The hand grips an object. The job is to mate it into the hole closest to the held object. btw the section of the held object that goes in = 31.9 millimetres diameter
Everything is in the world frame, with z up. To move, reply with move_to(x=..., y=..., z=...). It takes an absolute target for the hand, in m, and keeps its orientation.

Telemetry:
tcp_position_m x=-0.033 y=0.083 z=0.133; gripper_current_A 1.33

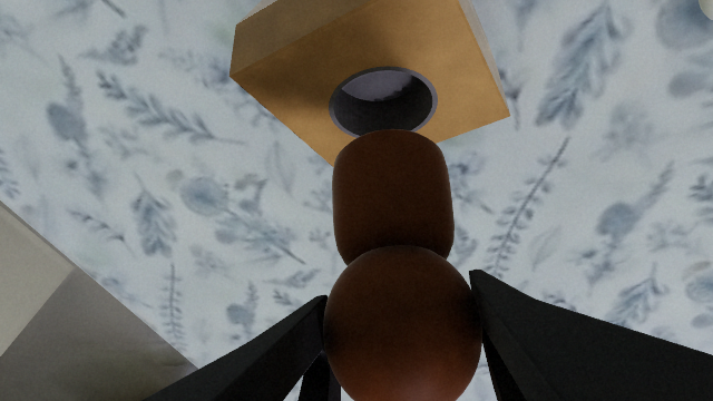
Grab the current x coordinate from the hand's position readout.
-0.033
